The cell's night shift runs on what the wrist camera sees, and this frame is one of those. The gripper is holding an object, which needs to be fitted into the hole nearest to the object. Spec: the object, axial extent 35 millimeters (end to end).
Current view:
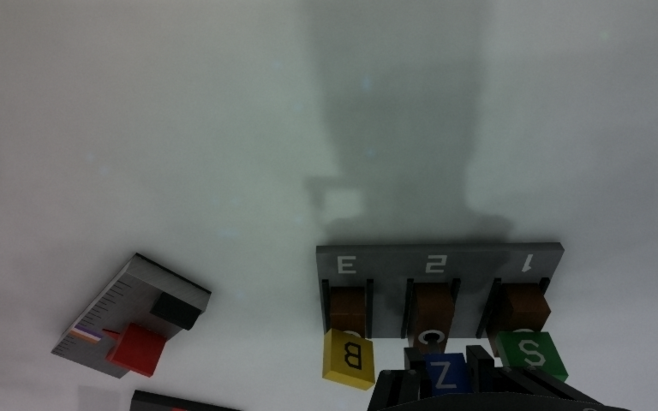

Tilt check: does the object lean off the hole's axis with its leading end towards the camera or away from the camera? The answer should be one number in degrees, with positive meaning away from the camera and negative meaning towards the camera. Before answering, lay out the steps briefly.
Leading end at [431, 340]
20 mm back along its center line: [440, 374]
If it were straight, that would be at [438, 376]
The difference has a component of 1.5 px towards the camera
At about 0.98 px/mm, that's 1.5 / 0.98 = 1.5 mm
Its back end leans asin(1.5 / 20) = 4° that way, so its leading end points away from the camera
Answer: 4
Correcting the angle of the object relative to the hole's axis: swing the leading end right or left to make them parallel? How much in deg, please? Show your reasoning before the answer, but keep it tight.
Leading end at [431, 340]
20 mm back along its center line: [440, 374]
If it were straight, that would be at [438, 376]
The difference has a component of 2.1 px right
At about 2.03 px/mm, that's 2.1 / 2.03 = 1.0 mm
Its back end leans asin(1.0 / 20) = 3° that way, so its leading end points left
Answer: right, 3°
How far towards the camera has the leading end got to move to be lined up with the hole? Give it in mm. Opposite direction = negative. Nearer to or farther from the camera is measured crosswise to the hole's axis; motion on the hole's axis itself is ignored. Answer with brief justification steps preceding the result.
Leading end at [431, 340], hole at [431, 337]
Gap along the axis ≈ 0.6 mm
Pushed straight in, it lands at [431, 339]
Its miss has a component of 2.1 px away from the camera
Scale that way ≈ 1.02 px/mm
Offset = 2.1 / 1.02 = 2.1 mm
Answer: 2.1
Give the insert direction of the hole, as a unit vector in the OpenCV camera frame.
[0.03, -0.63, 0.78]
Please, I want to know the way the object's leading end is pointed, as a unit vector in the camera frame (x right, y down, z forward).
[0.00, -0.56, 0.83]
